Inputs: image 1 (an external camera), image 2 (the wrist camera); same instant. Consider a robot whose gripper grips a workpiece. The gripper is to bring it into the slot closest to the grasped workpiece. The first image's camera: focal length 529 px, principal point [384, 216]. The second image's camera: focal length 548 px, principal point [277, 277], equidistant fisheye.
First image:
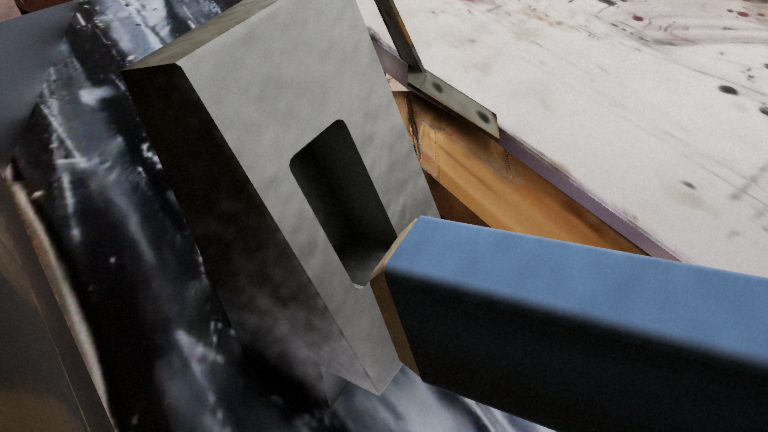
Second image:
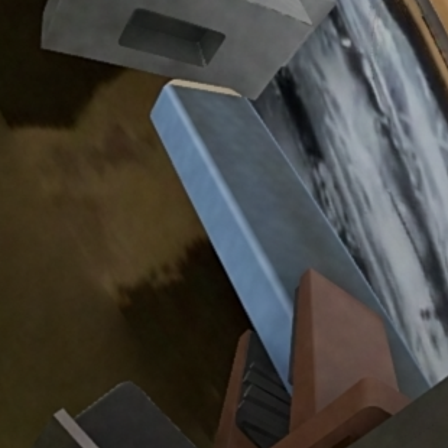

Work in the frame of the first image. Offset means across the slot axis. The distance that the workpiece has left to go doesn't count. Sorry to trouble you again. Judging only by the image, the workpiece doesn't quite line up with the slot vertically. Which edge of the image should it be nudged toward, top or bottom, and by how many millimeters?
Top, 16.9 mm

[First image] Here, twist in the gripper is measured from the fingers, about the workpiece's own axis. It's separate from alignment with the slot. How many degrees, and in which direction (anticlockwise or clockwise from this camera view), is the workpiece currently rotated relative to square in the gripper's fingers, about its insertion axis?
9°, anticlockwise

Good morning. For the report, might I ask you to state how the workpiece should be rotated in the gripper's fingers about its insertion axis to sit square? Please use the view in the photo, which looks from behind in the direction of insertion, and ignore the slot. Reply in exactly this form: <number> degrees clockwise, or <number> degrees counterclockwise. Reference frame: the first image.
9 degrees clockwise

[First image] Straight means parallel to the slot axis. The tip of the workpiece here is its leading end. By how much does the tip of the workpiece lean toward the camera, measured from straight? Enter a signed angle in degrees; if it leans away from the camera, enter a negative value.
11°

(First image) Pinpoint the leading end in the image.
[403, 298]

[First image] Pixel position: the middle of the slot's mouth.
[350, 208]

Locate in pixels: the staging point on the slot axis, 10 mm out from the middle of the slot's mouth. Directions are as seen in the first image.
[380, 213]

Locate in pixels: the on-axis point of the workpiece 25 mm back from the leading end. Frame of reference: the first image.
[515, 329]

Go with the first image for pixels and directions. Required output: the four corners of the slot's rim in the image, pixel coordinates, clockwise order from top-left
[285, 161], [341, 115], [401, 244], [358, 293]

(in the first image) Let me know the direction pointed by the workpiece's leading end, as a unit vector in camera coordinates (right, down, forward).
[-0.84, -0.16, 0.53]

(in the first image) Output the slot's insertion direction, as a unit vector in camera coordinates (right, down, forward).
[-0.72, -0.13, 0.68]

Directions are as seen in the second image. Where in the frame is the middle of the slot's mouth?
[172, 38]

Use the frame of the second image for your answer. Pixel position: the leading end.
[195, 99]

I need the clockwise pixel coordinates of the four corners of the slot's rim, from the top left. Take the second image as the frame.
[135, 6], [227, 34], [205, 68], [116, 44]

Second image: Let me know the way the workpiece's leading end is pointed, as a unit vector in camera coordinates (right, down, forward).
[-0.44, -0.79, 0.43]

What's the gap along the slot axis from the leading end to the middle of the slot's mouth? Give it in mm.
20.2 mm

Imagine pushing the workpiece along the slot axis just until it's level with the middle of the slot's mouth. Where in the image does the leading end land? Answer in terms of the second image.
[187, 67]

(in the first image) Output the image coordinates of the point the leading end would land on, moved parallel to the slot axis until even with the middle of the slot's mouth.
[341, 278]

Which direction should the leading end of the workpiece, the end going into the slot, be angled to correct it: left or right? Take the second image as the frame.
right

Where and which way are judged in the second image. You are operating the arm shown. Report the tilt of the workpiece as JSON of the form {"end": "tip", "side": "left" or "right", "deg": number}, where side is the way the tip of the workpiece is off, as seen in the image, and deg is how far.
{"end": "tip", "side": "left", "deg": 11}
